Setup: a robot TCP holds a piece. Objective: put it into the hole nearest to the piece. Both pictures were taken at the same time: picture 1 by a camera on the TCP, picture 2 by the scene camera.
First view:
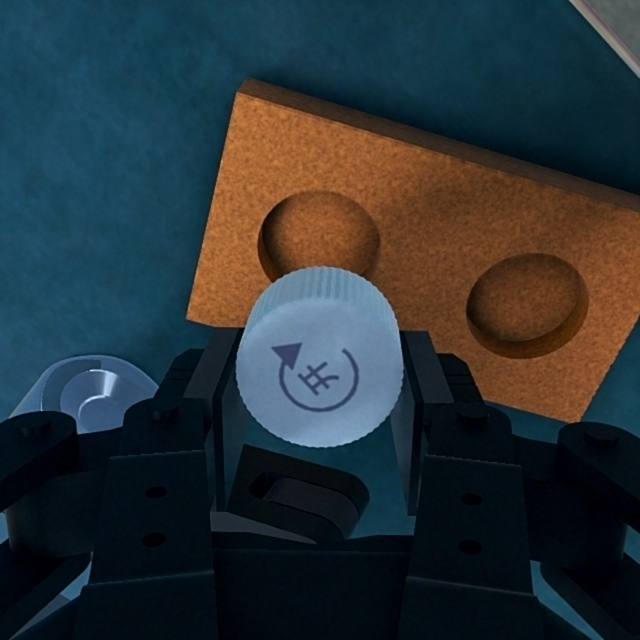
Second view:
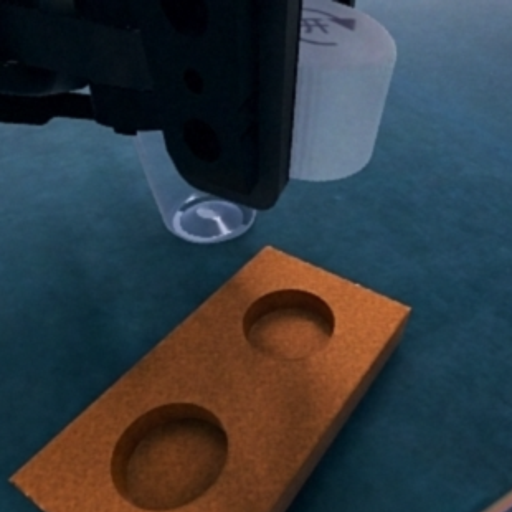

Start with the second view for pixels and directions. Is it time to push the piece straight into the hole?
No. Swing the piece's back end 7.7 degrees left and 3.8 degrees farther from the camera, pivoting on its leading end. Move the piece 7.1 mm left and 7.4 mm farther from the camera. Then guide it straight in.
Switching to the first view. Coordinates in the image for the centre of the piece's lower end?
(322, 339)
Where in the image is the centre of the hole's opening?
(318, 249)
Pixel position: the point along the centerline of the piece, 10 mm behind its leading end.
(320, 358)
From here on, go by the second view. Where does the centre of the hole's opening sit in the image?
(288, 321)
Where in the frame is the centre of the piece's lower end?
(302, 138)
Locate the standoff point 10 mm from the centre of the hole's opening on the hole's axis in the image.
(287, 303)
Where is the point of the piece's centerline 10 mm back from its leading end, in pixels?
(308, 83)
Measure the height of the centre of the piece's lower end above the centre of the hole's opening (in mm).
67.0
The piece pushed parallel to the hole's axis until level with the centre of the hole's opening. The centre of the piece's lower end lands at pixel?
(307, 335)
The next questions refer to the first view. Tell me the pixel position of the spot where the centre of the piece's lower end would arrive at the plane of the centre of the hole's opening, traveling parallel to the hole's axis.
(334, 219)
